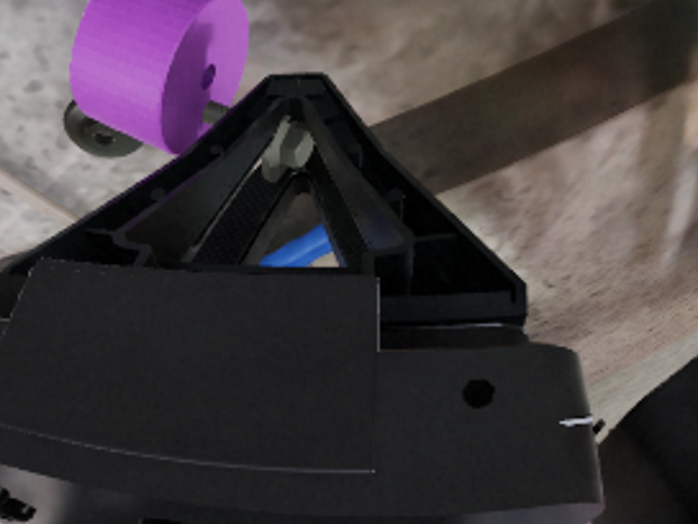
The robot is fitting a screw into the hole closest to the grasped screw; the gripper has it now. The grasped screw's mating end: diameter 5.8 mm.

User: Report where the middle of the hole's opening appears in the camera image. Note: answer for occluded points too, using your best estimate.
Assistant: (208, 76)

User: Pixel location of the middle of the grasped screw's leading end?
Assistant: (206, 110)

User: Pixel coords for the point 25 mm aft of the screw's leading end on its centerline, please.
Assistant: (298, 146)

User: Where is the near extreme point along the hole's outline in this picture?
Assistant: (203, 74)

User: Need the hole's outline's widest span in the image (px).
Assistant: 27 px

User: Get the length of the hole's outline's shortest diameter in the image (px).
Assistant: 11 px

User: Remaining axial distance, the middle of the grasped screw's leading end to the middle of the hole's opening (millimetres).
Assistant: 2.8 mm

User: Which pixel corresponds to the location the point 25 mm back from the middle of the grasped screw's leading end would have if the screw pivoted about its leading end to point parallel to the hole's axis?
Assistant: (301, 147)

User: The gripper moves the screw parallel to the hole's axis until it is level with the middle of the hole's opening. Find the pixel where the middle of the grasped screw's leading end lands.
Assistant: (196, 106)

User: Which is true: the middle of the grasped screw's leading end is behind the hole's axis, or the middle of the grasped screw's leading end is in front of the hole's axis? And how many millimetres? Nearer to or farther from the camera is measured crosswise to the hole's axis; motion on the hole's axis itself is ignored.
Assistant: In front, 0.4 mm

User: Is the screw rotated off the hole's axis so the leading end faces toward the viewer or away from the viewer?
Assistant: Away

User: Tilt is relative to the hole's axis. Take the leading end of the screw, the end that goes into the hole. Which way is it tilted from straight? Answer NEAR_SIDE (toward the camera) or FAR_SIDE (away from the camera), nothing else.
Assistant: FAR_SIDE

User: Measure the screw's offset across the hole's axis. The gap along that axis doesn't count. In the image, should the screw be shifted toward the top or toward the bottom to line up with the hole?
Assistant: Toward the top

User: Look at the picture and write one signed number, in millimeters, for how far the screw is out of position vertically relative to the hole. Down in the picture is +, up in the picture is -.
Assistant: +7.8 mm
